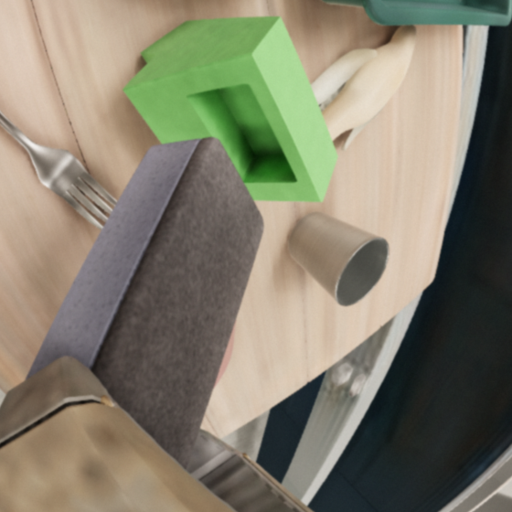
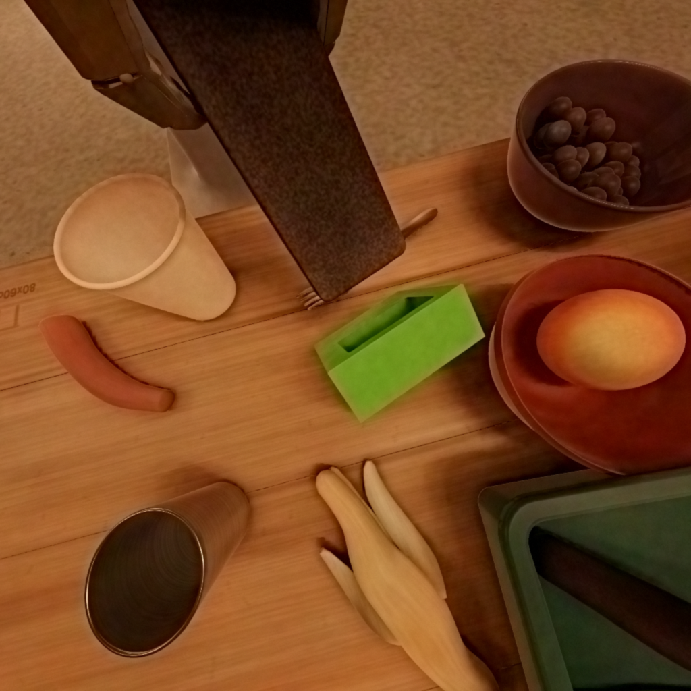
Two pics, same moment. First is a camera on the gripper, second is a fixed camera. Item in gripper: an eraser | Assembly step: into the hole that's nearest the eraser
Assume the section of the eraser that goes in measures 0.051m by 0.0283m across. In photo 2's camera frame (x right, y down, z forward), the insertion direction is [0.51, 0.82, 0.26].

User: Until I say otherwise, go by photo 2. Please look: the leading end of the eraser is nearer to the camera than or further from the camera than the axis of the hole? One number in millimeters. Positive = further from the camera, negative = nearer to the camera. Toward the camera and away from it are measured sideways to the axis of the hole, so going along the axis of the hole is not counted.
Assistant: 1.5
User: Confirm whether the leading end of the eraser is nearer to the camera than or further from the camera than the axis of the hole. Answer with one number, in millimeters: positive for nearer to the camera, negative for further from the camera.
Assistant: -1.5
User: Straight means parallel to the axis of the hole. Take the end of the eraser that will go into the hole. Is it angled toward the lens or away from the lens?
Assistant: Away from the lens
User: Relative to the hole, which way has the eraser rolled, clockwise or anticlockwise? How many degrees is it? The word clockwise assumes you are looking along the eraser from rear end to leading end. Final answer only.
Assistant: Clockwise, 4.2°
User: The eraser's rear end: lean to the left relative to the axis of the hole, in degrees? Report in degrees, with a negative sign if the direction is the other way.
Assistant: -0.9
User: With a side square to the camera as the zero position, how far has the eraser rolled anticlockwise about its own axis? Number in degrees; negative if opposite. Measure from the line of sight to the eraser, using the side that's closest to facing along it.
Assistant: 12.6
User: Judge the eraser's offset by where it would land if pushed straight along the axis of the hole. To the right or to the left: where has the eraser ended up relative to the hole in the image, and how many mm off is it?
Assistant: To the right, 1.2 mm
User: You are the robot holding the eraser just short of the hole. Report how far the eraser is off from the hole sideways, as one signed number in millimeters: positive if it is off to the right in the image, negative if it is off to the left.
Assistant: +1.2 mm
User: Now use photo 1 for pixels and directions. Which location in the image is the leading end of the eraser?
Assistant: [213, 183]
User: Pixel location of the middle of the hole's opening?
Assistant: [244, 139]
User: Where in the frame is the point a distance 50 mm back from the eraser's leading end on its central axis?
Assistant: [165, 296]
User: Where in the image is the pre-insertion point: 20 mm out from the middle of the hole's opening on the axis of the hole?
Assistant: [225, 172]
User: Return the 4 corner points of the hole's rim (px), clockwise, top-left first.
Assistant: [185, 95], [248, 82], [298, 182], [240, 182]
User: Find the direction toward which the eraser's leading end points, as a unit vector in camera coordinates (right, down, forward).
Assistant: [0.29, -0.77, 0.57]
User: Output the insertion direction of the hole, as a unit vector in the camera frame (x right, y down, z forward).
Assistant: [0.40, -0.76, 0.51]
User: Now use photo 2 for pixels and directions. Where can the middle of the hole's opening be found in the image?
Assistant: [381, 321]
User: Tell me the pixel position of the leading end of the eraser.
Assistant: [359, 277]
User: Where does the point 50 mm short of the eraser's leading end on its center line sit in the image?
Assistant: [309, 183]
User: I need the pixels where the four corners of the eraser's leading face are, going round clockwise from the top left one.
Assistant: [320, 297], [386, 255], [407, 253], [327, 305]
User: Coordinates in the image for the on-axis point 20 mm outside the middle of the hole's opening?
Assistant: [364, 291]
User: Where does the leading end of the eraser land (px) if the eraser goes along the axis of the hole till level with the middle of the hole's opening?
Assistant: [383, 319]
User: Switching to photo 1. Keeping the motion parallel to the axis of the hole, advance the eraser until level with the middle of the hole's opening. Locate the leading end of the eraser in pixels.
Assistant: [240, 137]
